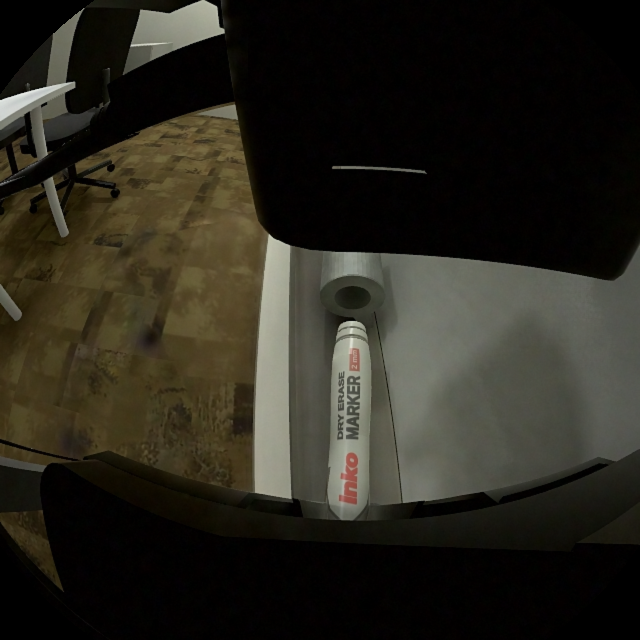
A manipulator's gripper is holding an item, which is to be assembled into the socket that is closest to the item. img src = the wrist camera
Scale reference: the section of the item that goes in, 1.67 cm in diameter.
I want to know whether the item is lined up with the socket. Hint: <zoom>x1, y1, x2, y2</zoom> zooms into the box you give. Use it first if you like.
<zoom>210, 220, 450, 460</zoom>
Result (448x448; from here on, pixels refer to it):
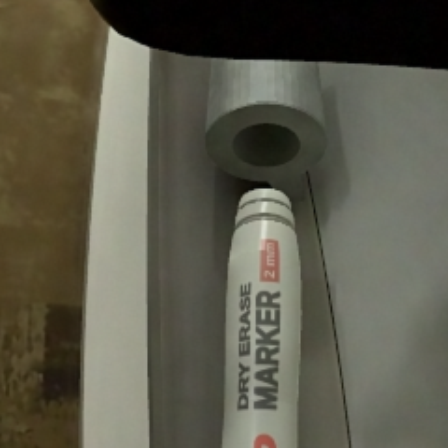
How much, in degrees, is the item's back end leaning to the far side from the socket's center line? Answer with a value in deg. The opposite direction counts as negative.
-4
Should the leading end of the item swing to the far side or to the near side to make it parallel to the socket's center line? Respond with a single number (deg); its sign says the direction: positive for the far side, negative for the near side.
-4
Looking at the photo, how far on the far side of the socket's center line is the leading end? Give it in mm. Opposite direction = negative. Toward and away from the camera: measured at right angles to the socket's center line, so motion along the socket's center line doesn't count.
-0.7
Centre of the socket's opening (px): (266, 146)
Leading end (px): (264, 203)
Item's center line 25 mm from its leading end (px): (264, 292)
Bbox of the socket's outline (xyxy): [232, 123, 299, 166]
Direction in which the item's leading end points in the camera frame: [0.07, -0.77, 0.63]
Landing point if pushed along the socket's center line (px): (264, 144)
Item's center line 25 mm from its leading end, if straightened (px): (264, 295)
